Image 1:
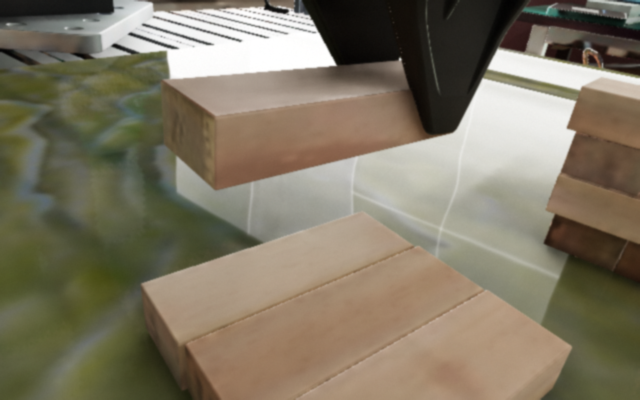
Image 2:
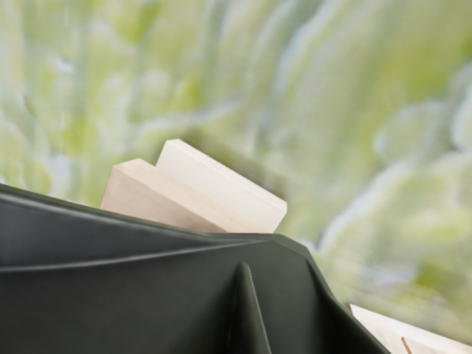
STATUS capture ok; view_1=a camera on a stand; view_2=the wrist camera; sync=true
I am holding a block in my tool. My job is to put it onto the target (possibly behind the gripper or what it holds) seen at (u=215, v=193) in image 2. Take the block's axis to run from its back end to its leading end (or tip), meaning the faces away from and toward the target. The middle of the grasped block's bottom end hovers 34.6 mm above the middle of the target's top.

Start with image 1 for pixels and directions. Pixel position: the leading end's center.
(326, 138)
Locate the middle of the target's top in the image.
(291, 262)
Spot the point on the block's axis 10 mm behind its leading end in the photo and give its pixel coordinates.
(330, 100)
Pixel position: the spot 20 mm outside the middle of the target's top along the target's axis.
(296, 199)
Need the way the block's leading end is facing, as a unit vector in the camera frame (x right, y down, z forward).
[-0.11, 0.87, 0.49]
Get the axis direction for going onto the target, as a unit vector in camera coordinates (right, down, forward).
[-0.09, 0.87, 0.48]
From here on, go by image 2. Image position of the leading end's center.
(209, 228)
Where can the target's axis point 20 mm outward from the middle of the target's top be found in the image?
(202, 206)
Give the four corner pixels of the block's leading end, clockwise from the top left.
(139, 157), (311, 253), (278, 298), (122, 206)
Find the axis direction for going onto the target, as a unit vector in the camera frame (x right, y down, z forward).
[0.22, -0.23, 0.95]
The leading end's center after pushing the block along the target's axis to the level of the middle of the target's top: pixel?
(230, 200)
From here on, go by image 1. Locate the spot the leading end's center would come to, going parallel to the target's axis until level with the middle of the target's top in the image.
(314, 250)
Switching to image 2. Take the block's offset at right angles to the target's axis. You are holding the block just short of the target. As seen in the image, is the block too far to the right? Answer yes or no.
Yes
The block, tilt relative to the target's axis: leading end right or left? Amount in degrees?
0°
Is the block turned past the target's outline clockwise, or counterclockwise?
counterclockwise
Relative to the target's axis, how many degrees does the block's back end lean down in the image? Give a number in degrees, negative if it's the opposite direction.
1
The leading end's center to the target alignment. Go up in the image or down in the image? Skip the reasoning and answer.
Up
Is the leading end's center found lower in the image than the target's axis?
Yes
